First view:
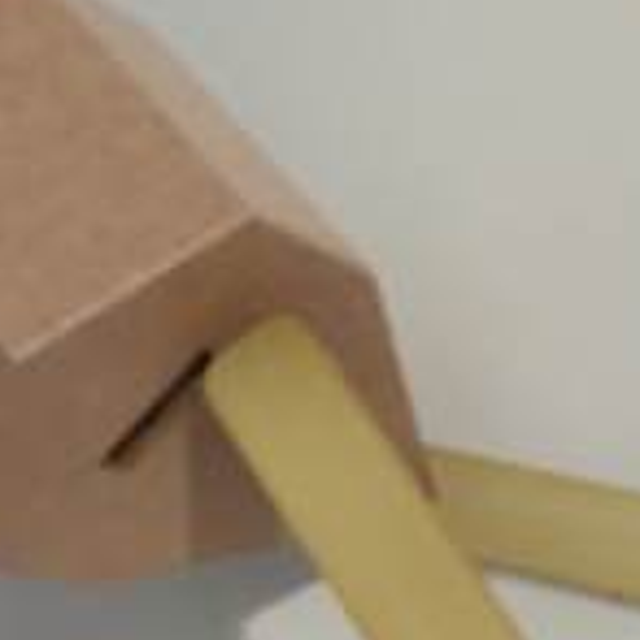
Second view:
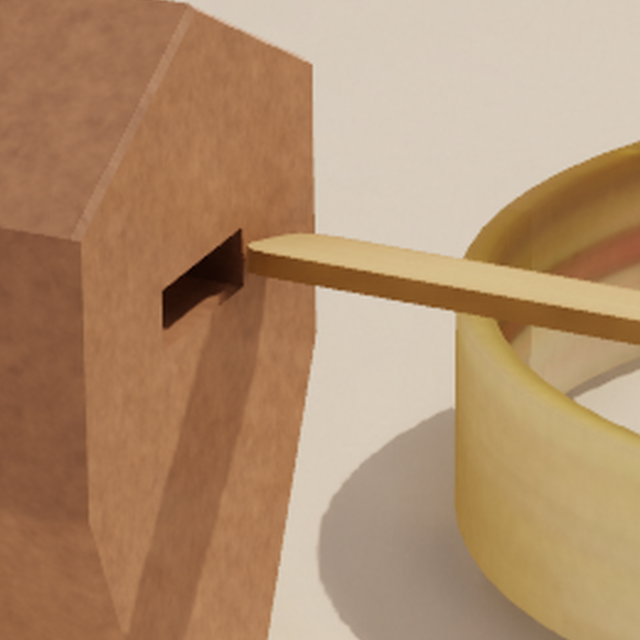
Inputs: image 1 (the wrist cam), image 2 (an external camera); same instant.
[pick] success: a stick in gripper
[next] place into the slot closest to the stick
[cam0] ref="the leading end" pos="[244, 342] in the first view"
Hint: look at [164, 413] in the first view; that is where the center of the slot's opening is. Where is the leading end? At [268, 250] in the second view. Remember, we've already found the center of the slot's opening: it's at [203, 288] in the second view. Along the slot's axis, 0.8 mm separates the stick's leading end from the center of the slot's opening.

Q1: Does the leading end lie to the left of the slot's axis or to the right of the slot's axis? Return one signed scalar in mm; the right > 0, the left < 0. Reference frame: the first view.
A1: 8.1
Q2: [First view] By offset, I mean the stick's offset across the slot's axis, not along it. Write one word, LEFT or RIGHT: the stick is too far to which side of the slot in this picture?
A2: RIGHT
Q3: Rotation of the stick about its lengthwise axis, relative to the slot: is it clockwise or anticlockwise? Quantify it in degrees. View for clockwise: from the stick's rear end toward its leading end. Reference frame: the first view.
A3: Clockwise, 13 degrees
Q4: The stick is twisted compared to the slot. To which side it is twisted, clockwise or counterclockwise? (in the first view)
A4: Clockwise
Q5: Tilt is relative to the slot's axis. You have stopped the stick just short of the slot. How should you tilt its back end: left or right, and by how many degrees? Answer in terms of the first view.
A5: Right, 6°
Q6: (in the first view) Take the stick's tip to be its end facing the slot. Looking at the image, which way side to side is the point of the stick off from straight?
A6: Right
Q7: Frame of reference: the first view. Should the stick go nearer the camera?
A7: No
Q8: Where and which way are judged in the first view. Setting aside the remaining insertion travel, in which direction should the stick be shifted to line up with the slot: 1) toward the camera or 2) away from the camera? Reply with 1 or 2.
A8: 2
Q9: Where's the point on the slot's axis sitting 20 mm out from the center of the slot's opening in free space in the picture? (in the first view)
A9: [318, 596]
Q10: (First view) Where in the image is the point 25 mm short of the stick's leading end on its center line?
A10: [414, 594]
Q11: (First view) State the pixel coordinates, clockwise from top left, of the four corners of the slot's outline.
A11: [202, 350], [231, 361], [126, 474], [95, 465]
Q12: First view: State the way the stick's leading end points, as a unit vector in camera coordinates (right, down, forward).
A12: [-0.54, -0.72, 0.44]
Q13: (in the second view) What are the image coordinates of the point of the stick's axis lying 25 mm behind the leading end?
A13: [586, 308]
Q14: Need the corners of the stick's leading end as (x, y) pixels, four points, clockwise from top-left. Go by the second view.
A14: [234, 246], [302, 230], [301, 254], [233, 270]
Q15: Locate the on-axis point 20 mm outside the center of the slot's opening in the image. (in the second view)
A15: [473, 335]
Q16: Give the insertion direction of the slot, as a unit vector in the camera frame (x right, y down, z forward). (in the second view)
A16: [-0.92, -0.16, 0.35]
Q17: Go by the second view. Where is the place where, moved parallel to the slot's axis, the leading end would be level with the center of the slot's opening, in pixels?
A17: [257, 248]
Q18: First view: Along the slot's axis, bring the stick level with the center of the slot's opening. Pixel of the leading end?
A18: [238, 335]
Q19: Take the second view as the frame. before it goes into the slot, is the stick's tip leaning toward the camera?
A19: no
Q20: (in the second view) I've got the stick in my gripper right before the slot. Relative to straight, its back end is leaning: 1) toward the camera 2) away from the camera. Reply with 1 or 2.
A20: 1
